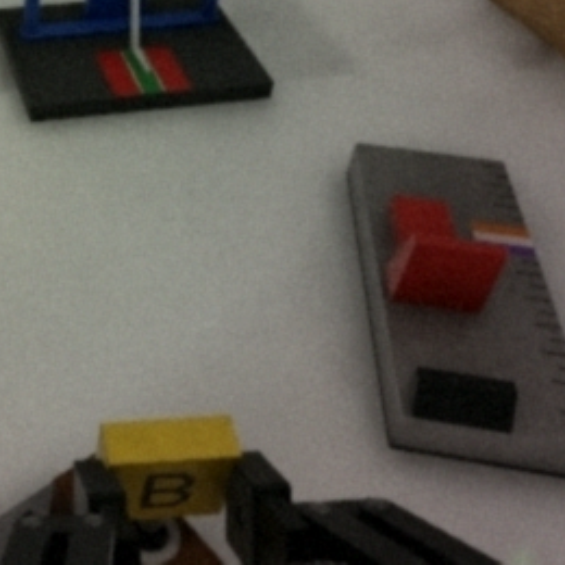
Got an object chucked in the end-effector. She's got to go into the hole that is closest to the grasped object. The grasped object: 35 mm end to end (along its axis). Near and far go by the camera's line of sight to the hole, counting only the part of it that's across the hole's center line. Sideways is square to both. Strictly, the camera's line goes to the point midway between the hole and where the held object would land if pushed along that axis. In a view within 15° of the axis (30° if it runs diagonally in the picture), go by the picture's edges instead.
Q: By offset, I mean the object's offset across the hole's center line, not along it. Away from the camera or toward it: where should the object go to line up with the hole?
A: Toward it
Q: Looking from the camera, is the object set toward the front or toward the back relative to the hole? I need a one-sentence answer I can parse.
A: It is set toward the back.
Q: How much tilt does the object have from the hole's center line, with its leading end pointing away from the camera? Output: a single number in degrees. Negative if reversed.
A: 4
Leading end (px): [149, 522]
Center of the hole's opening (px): [148, 533]
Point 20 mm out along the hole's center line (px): [160, 482]
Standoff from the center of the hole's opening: 1.4 mm
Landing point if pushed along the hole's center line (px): [148, 525]
